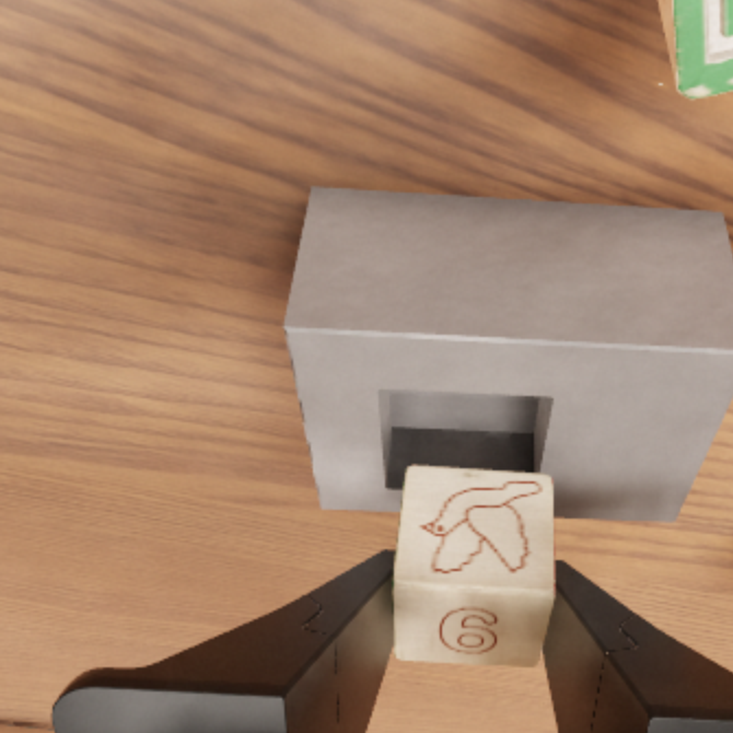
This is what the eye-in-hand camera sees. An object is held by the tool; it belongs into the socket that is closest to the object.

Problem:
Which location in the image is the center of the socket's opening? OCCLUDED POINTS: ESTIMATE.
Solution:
(463, 446)
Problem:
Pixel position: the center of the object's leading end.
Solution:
(475, 511)
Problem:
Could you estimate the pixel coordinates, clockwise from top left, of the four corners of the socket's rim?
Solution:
(377, 388), (554, 397), (535, 494), (385, 488)
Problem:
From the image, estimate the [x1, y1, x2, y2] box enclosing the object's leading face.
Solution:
[406, 461, 553, 554]
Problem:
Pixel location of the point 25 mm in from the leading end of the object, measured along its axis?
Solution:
(470, 609)
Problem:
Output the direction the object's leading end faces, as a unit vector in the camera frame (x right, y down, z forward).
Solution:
[0.02, -0.79, 0.61]
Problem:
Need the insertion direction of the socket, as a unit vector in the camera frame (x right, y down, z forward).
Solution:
[0.00, -0.84, 0.54]
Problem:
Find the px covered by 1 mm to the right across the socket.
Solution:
4.8
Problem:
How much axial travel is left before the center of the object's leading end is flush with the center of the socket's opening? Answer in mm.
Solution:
7.4 mm
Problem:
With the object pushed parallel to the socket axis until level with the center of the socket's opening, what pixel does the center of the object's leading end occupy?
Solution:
(476, 483)
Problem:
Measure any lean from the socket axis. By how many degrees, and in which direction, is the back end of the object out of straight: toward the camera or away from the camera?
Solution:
5°, toward the camera
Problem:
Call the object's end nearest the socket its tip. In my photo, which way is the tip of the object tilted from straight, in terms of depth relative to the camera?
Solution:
Away from the camera
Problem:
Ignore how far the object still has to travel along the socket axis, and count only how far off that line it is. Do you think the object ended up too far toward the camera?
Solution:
No
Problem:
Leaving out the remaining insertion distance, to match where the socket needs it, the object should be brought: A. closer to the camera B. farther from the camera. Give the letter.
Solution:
A
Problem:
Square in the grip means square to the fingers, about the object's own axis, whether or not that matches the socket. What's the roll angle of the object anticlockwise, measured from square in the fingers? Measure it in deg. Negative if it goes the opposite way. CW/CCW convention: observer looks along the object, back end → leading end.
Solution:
-1
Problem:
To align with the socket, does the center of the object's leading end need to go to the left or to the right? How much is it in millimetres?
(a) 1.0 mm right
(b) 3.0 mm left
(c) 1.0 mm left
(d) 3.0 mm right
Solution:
b
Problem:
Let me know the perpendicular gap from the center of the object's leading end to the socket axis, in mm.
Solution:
13.7 mm
